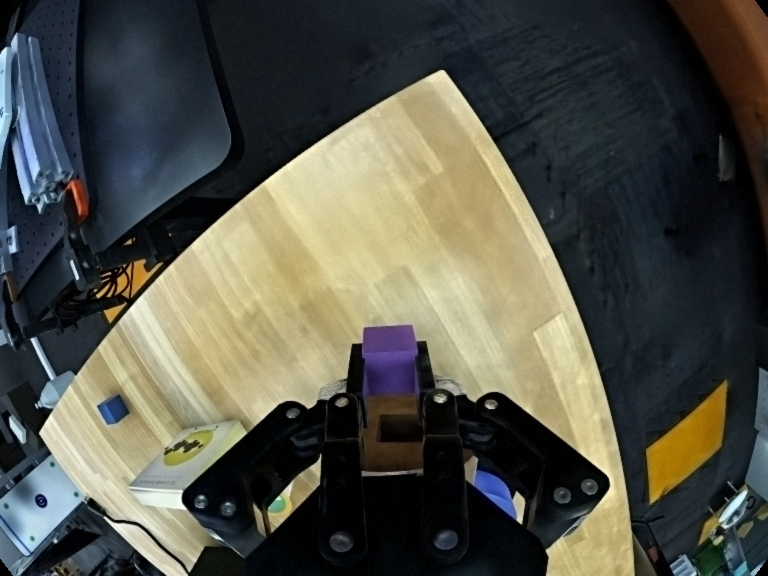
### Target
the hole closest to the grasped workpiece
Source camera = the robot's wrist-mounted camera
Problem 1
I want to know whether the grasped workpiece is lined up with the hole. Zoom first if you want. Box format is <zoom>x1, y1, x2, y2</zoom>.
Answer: <zoom>300, 300, 470, 470</zoom>
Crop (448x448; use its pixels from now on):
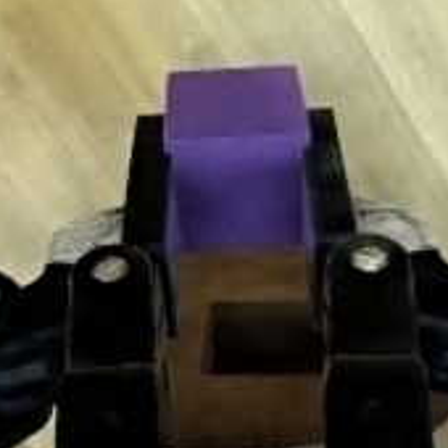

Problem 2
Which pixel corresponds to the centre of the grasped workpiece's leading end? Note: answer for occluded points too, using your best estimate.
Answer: [240, 209]

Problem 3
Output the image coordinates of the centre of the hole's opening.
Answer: [267, 336]

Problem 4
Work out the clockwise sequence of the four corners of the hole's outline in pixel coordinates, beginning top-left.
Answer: [210, 301], [327, 300], [331, 374], [198, 374]

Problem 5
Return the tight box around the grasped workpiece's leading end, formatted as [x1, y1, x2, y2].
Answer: [174, 168, 311, 254]

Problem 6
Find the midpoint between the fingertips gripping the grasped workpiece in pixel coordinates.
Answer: [239, 153]

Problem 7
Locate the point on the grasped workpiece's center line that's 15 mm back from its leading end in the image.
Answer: [236, 147]

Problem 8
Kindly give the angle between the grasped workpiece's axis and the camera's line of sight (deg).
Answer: 51.9

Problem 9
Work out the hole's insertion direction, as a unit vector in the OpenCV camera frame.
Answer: [0.05, 0.98, 0.22]

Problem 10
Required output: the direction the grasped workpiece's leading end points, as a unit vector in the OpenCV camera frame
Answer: [0.05, 0.93, 0.37]

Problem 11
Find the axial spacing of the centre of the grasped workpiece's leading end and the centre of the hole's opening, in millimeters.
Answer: 35.3

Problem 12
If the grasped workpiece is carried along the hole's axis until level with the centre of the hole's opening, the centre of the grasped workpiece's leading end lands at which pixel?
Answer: [246, 348]

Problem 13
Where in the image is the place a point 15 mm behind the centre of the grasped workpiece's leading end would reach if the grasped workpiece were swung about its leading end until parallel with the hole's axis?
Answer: [237, 141]

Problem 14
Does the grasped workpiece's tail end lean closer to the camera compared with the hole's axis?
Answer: yes

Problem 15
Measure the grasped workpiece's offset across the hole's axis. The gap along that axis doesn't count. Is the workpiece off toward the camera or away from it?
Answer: toward

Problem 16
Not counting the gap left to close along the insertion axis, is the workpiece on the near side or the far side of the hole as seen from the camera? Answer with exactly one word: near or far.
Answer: near

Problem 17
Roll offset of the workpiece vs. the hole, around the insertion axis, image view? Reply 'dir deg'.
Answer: ccw 5.4

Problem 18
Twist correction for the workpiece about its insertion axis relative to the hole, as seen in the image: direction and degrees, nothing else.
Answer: clockwise 5.4°
